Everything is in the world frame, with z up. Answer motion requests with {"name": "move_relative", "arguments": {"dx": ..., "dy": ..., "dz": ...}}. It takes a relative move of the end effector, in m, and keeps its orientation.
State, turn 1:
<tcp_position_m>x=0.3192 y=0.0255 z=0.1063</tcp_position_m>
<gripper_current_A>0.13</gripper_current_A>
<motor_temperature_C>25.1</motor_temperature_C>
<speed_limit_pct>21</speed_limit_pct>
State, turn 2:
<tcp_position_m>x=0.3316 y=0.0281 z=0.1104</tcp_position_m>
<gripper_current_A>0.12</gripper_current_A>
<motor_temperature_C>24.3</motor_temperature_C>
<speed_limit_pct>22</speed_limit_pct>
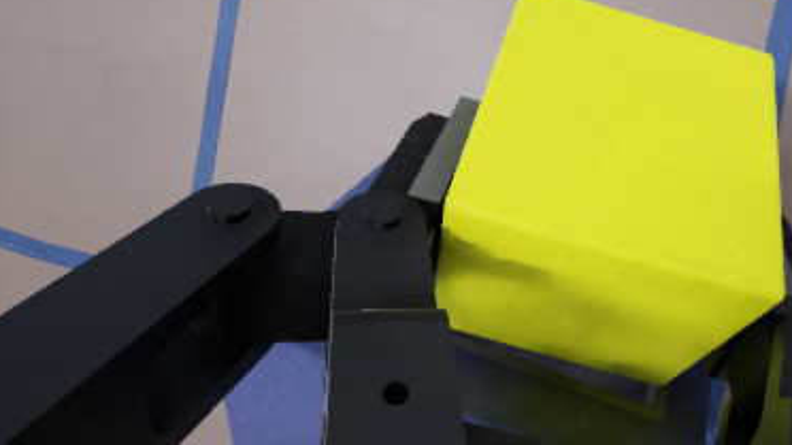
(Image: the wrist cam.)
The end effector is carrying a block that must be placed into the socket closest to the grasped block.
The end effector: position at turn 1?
x=0.3192 y=0.0255 z=0.1063
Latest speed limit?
22%
